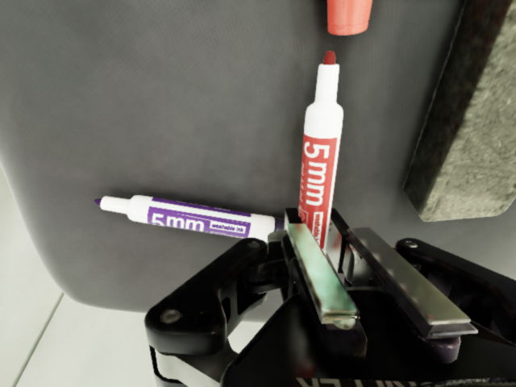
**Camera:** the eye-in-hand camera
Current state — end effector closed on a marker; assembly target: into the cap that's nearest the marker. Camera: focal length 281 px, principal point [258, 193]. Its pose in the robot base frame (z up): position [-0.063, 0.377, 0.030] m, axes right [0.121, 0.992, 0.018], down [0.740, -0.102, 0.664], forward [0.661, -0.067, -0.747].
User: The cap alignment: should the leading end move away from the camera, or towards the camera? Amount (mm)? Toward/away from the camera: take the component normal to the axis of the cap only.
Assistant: Away, 4.4 mm

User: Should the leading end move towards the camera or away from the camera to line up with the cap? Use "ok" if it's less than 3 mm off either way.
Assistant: Away
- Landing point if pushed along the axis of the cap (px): [331, 34]

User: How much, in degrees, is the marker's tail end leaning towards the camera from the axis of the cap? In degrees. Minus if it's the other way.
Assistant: 14.3

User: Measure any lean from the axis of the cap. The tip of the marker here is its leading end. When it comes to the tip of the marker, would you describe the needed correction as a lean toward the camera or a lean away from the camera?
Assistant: Toward
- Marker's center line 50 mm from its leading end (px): [319, 162]

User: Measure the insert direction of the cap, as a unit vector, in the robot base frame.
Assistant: [-1.00, 0.00, 0.00]

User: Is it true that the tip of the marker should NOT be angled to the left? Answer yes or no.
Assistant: no
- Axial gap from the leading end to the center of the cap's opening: 6.3 mm

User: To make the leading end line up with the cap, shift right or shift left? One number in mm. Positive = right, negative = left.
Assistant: 6.2

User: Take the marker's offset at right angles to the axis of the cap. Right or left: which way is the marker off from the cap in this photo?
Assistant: It's off to the left.

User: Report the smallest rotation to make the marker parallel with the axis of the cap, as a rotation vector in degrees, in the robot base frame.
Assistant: [0, 13, 6]
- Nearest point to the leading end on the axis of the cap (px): [345, 47]
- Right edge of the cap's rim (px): [364, 28]

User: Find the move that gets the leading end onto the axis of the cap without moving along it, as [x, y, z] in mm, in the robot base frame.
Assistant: [0.0, 7.1, -2.7]
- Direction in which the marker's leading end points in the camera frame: [-0.01, -0.88, -0.48]
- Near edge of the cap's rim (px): [347, 34]
